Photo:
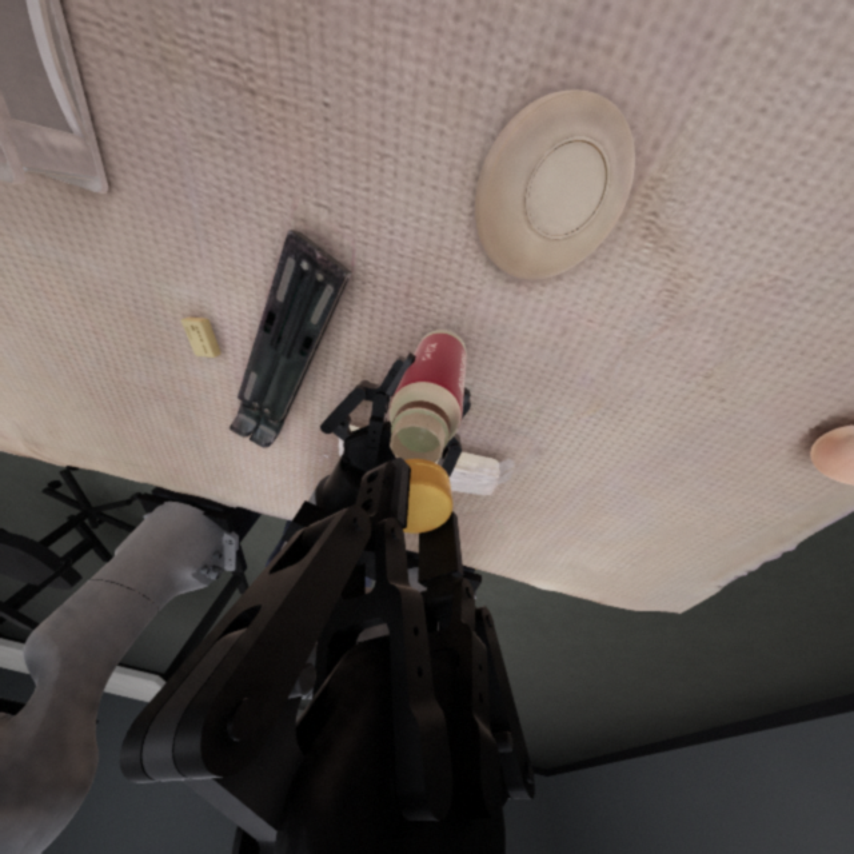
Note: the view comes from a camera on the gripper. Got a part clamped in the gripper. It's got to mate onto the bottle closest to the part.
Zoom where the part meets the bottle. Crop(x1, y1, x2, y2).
crop(340, 380, 510, 550)
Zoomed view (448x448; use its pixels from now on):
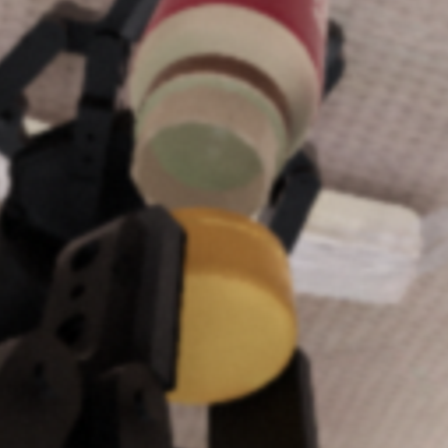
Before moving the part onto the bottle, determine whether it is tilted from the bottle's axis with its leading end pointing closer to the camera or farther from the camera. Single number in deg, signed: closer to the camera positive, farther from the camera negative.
-2
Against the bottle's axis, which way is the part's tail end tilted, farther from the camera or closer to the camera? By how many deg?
closer, 2°
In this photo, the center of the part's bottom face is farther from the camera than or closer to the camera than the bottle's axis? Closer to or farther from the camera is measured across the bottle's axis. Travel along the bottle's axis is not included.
farther
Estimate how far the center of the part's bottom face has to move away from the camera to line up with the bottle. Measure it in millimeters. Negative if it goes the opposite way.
-7
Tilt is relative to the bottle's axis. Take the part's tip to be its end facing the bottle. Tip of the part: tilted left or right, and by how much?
Left by 11°
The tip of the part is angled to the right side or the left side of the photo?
It is angled to the left side.
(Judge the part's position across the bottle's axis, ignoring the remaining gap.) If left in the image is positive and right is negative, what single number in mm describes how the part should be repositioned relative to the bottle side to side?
+4 mm
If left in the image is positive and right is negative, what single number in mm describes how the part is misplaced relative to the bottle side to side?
-4 mm
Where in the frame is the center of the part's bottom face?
(197, 278)
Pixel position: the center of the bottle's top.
(201, 176)
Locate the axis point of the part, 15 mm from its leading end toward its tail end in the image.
(199, 333)
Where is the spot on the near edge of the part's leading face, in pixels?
(214, 207)
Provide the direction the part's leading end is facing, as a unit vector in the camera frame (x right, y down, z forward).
[-0.06, -0.56, 0.83]
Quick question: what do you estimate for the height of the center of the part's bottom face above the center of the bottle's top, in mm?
25 mm
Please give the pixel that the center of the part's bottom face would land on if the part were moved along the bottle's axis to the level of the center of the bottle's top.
(214, 202)
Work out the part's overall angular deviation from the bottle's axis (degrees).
11°
